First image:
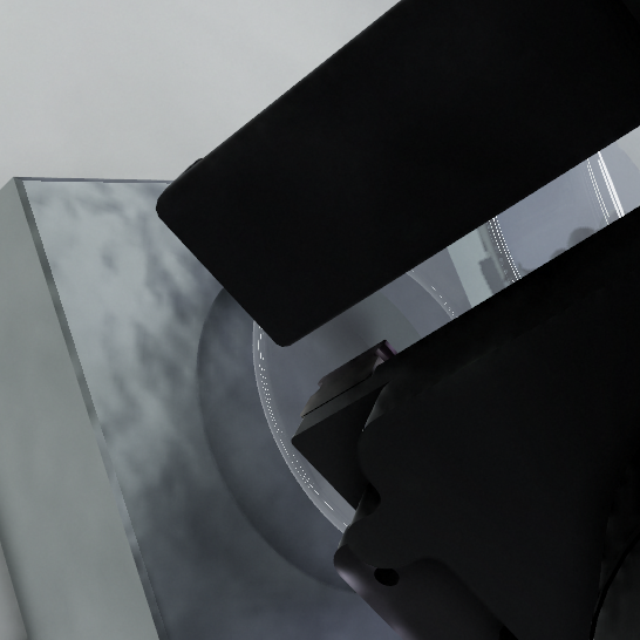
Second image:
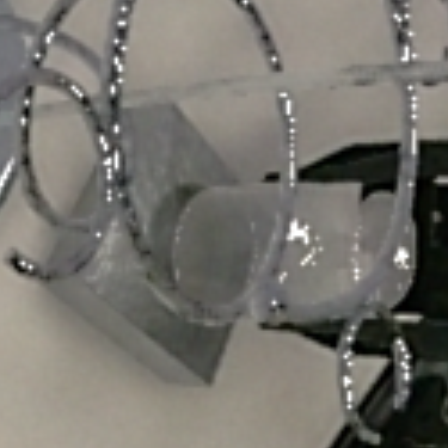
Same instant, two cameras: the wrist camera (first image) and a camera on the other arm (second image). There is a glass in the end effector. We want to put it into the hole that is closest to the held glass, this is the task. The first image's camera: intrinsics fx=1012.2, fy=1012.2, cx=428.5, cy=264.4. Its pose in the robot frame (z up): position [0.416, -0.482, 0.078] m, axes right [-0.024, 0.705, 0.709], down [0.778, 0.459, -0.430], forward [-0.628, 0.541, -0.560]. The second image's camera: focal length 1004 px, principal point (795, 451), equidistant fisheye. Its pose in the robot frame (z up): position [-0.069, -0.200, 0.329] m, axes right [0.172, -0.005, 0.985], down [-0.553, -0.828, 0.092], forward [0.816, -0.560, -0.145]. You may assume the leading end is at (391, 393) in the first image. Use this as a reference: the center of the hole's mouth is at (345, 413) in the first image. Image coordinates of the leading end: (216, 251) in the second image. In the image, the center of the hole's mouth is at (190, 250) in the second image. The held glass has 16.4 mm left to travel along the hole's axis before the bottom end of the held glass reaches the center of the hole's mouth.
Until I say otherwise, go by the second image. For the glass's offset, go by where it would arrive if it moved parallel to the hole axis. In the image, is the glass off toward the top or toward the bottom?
Bottom

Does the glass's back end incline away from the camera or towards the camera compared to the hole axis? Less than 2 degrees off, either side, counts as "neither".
neither

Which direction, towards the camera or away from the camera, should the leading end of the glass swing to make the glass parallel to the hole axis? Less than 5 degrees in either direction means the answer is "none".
none

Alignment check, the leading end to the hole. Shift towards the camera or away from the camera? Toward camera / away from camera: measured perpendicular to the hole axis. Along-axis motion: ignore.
towards

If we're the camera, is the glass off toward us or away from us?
away from us
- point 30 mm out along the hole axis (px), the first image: (450, 358)
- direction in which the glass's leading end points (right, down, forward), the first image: [-0.72, 0.44, 0.54]
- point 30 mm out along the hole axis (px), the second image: (230, 249)
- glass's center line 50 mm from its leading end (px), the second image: (285, 250)
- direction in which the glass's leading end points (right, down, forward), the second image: [-0.98, -0.09, 0.16]
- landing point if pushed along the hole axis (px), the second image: (194, 251)
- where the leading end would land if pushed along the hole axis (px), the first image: (336, 422)
